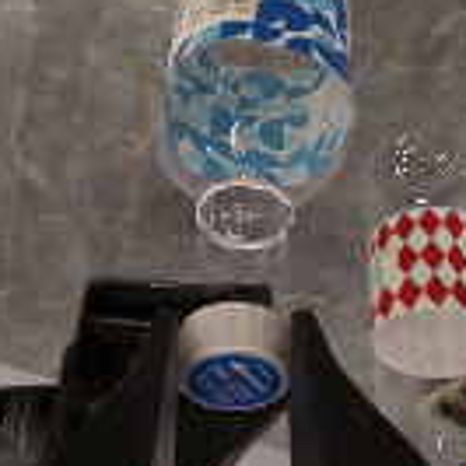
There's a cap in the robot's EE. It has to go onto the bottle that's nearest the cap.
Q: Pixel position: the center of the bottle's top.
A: x=241, y=256
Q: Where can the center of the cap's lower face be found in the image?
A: x=234, y=336
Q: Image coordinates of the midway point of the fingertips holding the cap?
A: x=234, y=352
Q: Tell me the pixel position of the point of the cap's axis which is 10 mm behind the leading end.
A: x=234, y=367
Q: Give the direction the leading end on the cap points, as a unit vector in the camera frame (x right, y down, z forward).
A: [0.00, -0.76, 0.64]
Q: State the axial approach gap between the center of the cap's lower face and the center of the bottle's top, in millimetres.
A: 28.3 mm
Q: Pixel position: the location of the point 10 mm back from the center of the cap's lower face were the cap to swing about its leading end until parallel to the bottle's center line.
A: x=231, y=368
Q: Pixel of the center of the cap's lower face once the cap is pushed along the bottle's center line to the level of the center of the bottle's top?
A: x=241, y=256
